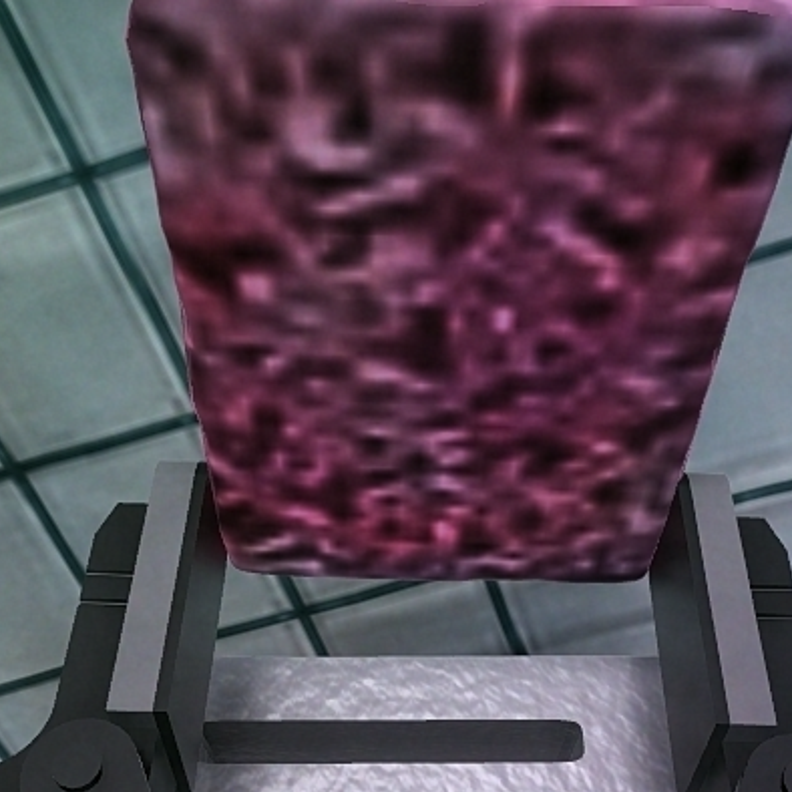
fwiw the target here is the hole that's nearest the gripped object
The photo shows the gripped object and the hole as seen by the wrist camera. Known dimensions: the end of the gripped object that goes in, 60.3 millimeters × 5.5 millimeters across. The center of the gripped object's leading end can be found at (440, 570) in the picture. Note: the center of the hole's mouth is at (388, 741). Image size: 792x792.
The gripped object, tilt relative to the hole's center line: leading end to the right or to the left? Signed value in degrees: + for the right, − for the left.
-1
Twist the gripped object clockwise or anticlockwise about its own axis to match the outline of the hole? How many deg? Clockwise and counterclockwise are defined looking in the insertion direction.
1° anticlockwise
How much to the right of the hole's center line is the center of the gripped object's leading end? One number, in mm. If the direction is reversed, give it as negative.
8
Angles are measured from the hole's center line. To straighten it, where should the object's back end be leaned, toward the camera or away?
It should be leaned toward the camera.
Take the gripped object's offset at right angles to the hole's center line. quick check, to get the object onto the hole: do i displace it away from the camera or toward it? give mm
toward the camera, 16 mm
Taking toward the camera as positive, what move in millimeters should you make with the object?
16 mm
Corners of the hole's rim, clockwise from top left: (195, 720), (582, 719), (585, 762), (191, 764)
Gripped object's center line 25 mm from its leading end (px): (446, 462)
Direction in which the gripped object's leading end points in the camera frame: [-0.02, 0.64, 0.77]
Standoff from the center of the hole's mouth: 30 mm
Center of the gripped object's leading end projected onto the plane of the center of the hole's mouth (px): (437, 640)
